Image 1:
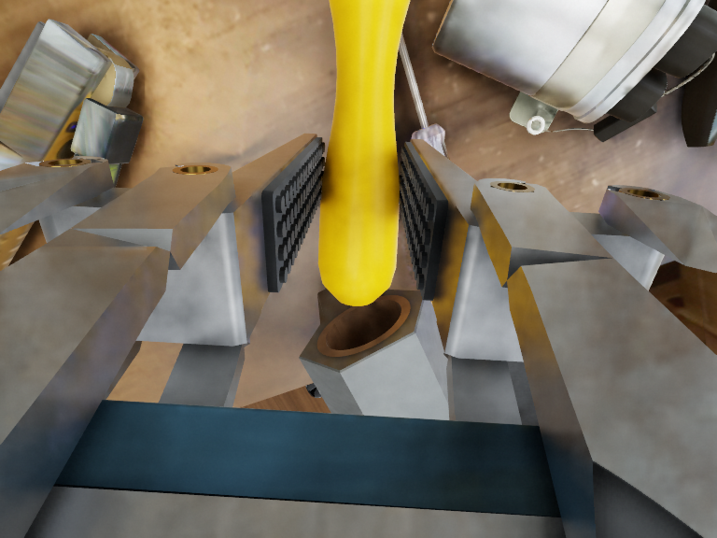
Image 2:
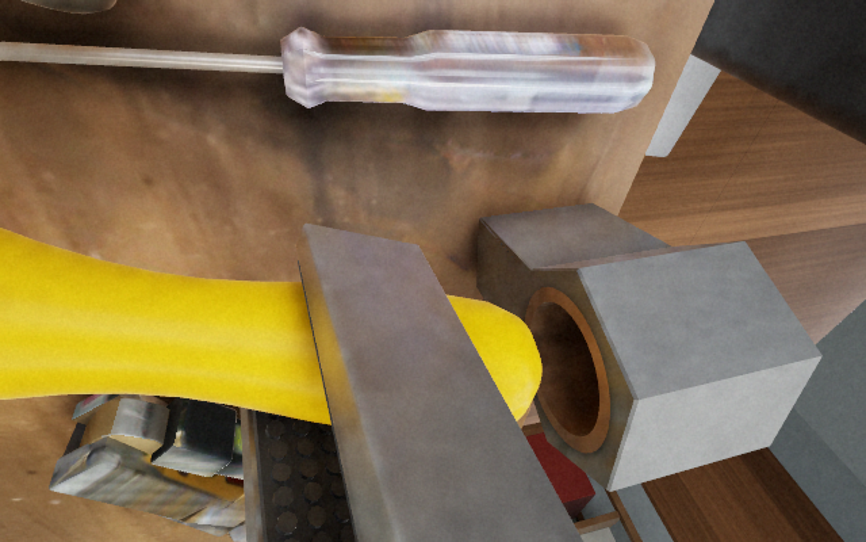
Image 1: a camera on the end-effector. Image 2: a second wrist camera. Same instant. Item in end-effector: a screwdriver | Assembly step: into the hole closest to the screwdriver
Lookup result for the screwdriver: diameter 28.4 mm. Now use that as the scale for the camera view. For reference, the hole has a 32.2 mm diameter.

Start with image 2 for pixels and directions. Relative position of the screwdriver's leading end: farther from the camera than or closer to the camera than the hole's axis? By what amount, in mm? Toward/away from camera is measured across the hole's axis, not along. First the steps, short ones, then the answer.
Image 2: leading end at [520, 369], hole at [559, 367]
Image 1: leading end at [355, 298], hole at [362, 323]
Let g be the gap along the axis, d the offset away from image 2's camera, and s the offset downward in image 2
s ≈ -1.4 mm
In image 2 it looks 9.0 mm out along the axis: 0.9 g + 0.43 d = 9.0
In image 1 it looks 2.0 mm across the axis (right is positive): -0.74 d - 0.68 s = 2.0
Solving: g = 10.7 mm, d = -1.4 mm
Answer: Closer, 1.4 mm

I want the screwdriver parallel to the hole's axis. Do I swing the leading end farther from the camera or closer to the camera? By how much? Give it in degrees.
Closer, 24°

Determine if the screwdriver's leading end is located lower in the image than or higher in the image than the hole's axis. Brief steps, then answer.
Leading end at [520, 369], hole at [559, 367]
Gap along the axis ≈ 10.6 mm
Pushed straight in, it lands at [560, 361]
Its miss has a component of 6.0 px up in the image
Scale that way ≈ 4.29 px/mm
Offset = 6.0 / 4.29 = 1.4 mm
Answer: Higher
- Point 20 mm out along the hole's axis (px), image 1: [340, 279]
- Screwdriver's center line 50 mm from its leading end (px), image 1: [360, 161]
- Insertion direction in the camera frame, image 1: [0.42, 0.86, 0.31]
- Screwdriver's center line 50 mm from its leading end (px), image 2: [311, 350]
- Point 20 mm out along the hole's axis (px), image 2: [482, 383]
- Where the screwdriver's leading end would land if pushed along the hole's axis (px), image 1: [367, 320]
